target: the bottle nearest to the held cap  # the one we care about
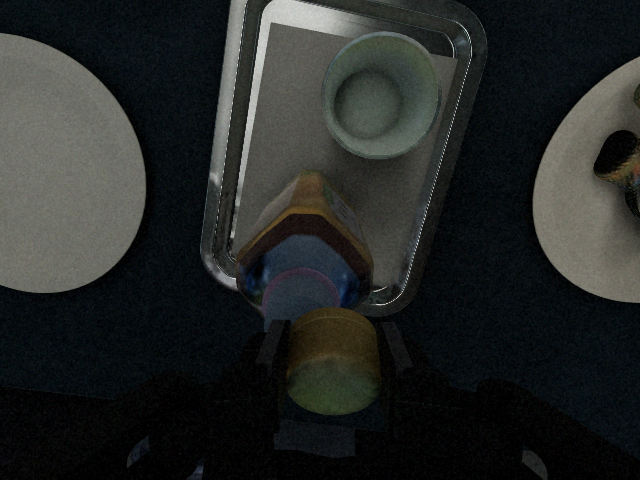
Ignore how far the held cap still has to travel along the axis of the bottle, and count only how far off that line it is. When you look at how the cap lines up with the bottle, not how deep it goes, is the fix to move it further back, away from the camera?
Yes

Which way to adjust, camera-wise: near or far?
Far.

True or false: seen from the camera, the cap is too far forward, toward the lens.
True

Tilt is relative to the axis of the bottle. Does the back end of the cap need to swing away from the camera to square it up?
No

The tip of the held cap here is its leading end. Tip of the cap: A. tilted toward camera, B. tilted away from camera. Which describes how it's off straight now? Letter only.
A

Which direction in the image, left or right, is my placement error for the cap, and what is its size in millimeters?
Right, 13 mm

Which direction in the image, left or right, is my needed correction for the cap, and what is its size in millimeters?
Left, 13 mm

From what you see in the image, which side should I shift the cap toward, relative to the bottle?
The left
